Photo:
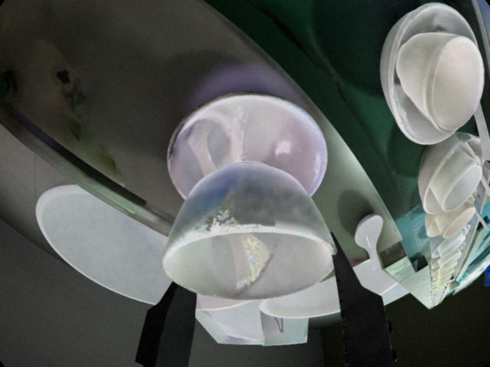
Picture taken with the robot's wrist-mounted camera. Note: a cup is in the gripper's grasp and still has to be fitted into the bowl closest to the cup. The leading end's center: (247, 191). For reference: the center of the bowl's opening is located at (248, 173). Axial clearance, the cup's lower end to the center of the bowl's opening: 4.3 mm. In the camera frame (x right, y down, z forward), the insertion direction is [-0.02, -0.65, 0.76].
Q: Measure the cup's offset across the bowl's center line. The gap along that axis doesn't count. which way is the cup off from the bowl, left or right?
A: left
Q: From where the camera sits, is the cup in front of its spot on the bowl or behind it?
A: behind
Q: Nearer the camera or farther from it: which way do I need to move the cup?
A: Nearer the camera.
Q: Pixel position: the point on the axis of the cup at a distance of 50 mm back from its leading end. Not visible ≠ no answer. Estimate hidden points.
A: (250, 278)
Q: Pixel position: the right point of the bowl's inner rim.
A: (322, 170)
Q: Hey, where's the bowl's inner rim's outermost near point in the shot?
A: (245, 96)
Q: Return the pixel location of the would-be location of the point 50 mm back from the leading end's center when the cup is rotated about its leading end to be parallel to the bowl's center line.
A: (249, 277)
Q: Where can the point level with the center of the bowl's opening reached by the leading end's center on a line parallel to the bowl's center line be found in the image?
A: (246, 186)
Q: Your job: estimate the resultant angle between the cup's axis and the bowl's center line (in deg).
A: 1.4°
